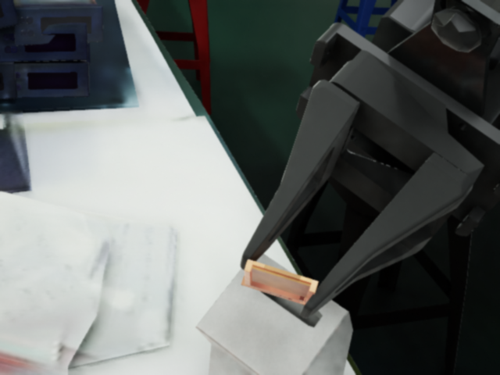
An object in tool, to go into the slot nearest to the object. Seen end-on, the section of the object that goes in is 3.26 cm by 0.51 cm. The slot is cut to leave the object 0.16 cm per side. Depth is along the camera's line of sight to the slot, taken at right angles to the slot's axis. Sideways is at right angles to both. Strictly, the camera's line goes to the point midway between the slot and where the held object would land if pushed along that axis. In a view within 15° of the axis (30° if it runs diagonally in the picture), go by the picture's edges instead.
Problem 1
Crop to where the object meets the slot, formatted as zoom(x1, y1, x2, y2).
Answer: zoom(220, 230, 350, 360)
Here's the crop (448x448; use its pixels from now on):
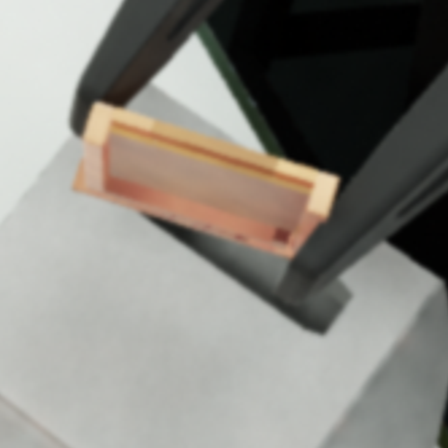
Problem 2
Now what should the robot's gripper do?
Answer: Tilt the object's rear end 6° left and 11° farther from the camera, pivoting on its leading end. Turn it 20° clockwise, as seen from its rear end. Shift the object 2.0 mm right and 1.1 mm farther from the camera. Then slide it straight in.
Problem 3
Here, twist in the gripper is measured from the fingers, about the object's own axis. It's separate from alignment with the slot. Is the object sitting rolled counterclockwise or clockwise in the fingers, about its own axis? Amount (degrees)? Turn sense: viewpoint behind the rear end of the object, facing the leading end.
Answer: Counterclockwise, 21°
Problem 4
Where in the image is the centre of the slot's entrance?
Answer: [228, 237]
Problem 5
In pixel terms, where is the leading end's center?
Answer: [200, 214]
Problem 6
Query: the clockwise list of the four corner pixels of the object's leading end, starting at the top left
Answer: [81, 159], [329, 238], [320, 269], [71, 190]
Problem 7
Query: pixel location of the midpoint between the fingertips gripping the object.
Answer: [184, 201]
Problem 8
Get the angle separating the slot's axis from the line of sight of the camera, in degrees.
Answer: 19°
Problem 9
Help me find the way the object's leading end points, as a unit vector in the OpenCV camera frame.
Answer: [0.00, 0.31, 0.95]
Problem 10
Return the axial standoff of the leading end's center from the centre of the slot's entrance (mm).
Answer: 16.4 mm
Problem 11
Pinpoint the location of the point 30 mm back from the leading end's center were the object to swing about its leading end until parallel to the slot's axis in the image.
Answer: [161, 135]
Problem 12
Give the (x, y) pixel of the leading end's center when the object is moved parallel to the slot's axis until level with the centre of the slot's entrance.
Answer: [218, 251]
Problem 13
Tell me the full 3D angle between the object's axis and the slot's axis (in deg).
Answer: 13°
